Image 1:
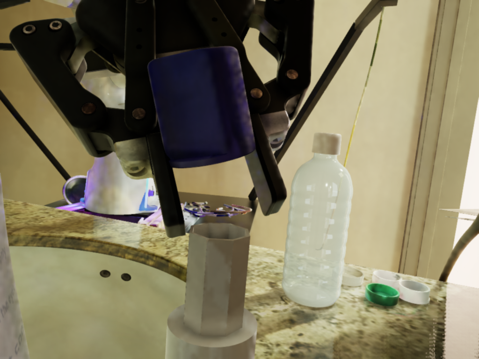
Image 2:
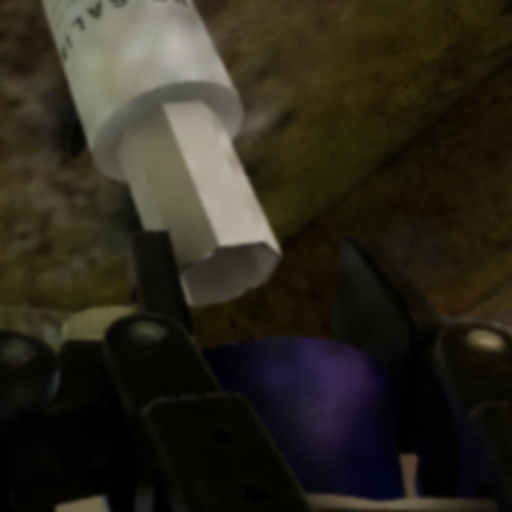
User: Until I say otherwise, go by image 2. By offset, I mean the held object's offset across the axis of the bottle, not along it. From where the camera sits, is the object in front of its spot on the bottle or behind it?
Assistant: in front
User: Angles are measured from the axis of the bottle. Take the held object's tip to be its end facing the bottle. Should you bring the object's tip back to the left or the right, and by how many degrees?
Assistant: The left, 16°
